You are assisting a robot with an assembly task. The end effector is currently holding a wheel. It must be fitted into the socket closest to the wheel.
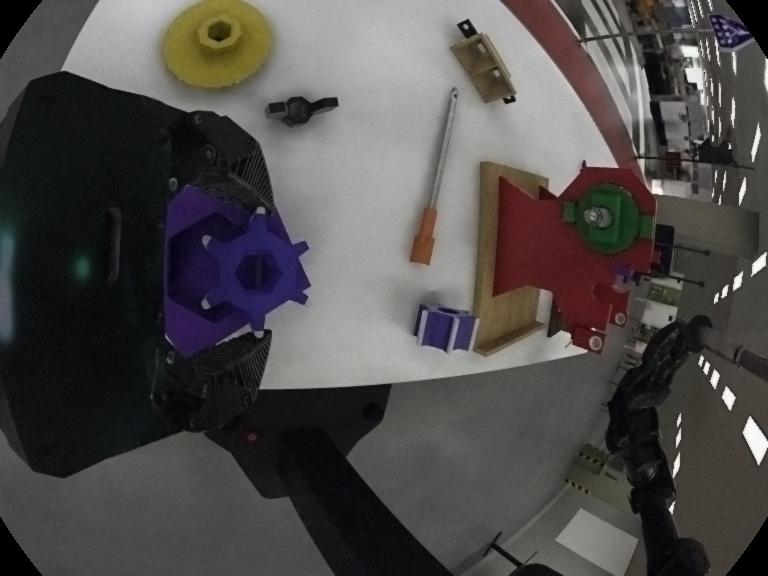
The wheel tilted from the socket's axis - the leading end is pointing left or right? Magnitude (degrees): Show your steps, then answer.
Leading end at [251, 272]
30 mm back along its center line: [256, 272]
If it were straight, that would be at [260, 281]
The difference has a component of 2.3 px left
At about 1.71 px/mm, that's 2.3 / 1.71 = 1.3 mm
Its tail end leans asin(1.3 / 30) = 2° that way, so its leading end points right
Final answer: Right, 2°

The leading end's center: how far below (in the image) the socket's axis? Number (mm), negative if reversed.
3.8

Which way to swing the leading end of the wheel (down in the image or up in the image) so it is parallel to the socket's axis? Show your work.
Leading end at [251, 272]
30 mm back along its center line: [256, 272]
If it were straight, that would be at [260, 281]
The difference has a component of 9.6 px up in the image
At about 1.74 px/mm, that's 9.6 / 1.74 = 5.5 mm
Its tail end leans asin(5.5 / 30) = 11° that way, so its leading end points down in the image
Final answer: Up

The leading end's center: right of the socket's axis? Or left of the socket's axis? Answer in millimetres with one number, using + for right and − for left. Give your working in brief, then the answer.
Leading end at [251, 272], socket at [214, 269]
Gap along the axis ≈ 9.4 mm
Pushed straight in, it lands at [249, 269]
Its miss has a component of 34.1 px right
Scale that way ≈ 1.44 px/mm
Offset = 34.1 / 1.44 = 23.7 mm
Final answer: 23.7

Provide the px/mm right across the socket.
1.4

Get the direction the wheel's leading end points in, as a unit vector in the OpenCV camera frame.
[-0.51, -0.05, 0.86]
